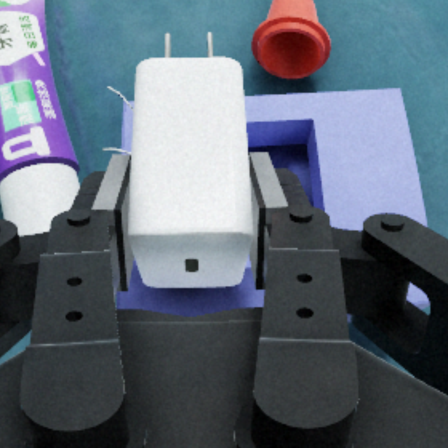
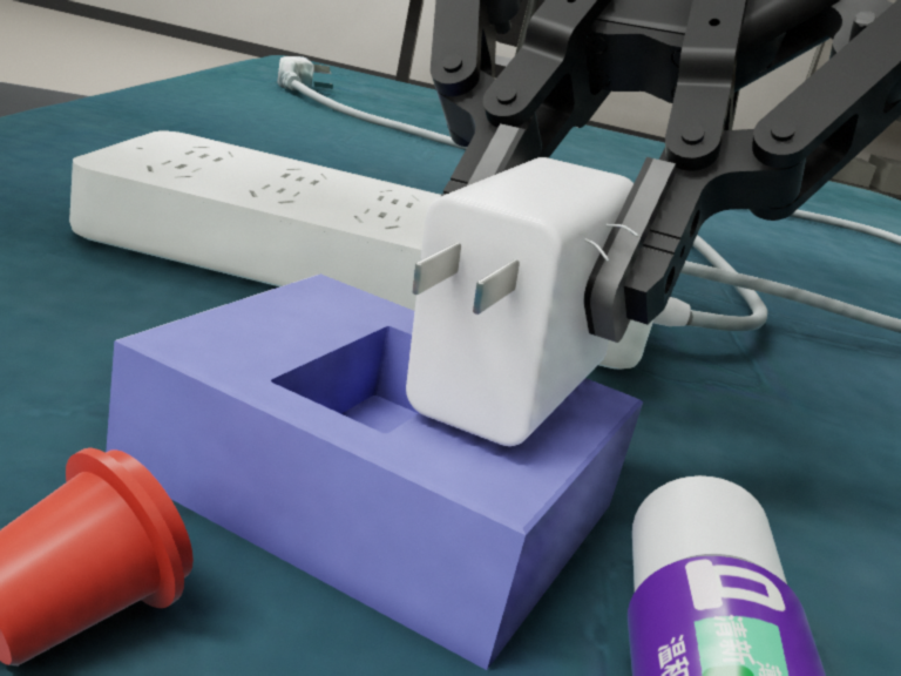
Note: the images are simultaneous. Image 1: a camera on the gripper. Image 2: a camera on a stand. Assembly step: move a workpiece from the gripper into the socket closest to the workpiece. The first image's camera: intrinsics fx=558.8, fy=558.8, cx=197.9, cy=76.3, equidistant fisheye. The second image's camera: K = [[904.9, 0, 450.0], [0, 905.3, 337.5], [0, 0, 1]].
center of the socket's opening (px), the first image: [276, 190]
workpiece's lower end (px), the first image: [191, 213]
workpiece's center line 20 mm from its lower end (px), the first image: [190, 187]
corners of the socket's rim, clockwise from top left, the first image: [226, 123], [313, 118], [330, 262], [233, 268]
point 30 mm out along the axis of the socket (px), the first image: [283, 154]
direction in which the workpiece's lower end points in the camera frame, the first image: [0.00, 0.59, 0.81]
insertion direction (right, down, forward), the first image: [0.06, 0.52, 0.85]
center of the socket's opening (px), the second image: [387, 373]
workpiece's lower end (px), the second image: [509, 388]
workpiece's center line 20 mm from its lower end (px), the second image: [522, 311]
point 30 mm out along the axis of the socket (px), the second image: [411, 256]
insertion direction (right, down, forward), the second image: [-0.21, 0.90, 0.37]
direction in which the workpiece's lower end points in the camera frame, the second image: [-0.12, 0.90, 0.42]
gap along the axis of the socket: 5 mm
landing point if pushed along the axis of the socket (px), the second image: [505, 406]
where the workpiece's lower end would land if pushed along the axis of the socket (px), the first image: [192, 217]
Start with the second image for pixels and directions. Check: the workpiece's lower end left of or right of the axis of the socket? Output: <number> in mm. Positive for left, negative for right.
-29
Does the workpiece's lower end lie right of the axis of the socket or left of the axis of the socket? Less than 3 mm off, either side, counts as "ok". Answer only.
right
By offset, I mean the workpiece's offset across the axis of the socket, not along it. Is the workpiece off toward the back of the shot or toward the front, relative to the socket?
Toward the front
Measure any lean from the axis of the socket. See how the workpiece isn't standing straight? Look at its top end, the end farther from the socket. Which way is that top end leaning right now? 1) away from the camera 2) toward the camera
2
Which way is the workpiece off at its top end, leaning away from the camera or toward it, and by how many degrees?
Toward the camera, 3°
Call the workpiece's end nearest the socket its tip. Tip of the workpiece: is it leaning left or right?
Right.
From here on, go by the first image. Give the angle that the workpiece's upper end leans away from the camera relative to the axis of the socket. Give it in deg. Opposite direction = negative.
+5
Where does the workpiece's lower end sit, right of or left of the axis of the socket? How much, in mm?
28 mm left
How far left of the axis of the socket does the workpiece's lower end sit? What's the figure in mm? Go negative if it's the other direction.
+28
